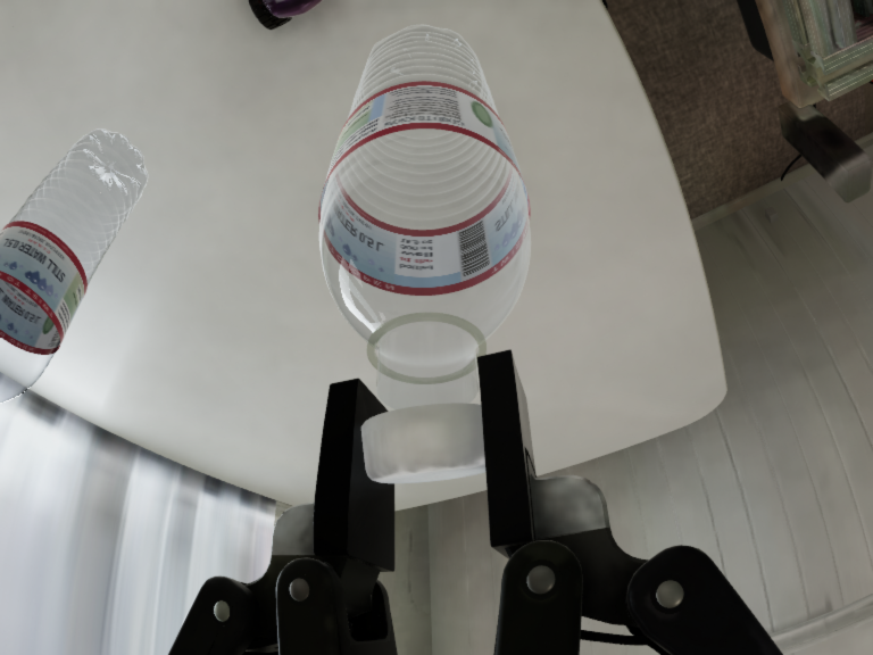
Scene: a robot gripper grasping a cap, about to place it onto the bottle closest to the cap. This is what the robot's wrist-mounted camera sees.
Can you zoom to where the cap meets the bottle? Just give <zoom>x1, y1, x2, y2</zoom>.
<zoom>320, 290, 520, 490</zoom>
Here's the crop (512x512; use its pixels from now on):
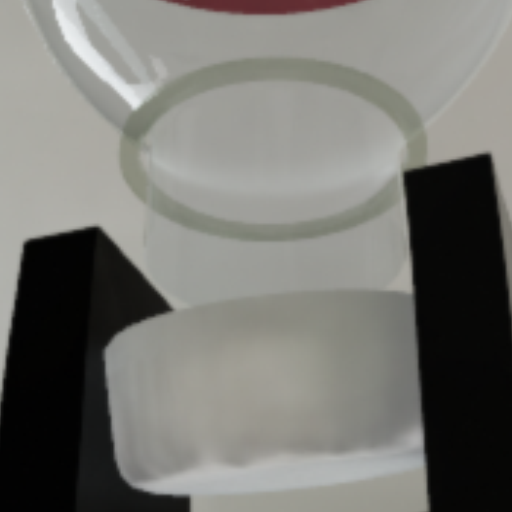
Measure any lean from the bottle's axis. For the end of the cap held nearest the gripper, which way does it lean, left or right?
right
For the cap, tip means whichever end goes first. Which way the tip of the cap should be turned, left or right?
It should be turned to the right.
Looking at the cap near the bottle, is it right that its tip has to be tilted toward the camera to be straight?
No
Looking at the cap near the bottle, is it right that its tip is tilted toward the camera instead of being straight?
Yes
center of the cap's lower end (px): [278, 335]
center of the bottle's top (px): [276, 259]
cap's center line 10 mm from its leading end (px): [292, 455]
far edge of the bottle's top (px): [277, 320]
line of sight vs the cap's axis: 78°
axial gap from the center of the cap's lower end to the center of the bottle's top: 7.2 mm
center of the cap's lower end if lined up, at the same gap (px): [278, 334]
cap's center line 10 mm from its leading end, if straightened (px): [281, 448]
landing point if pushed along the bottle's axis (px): [276, 259]
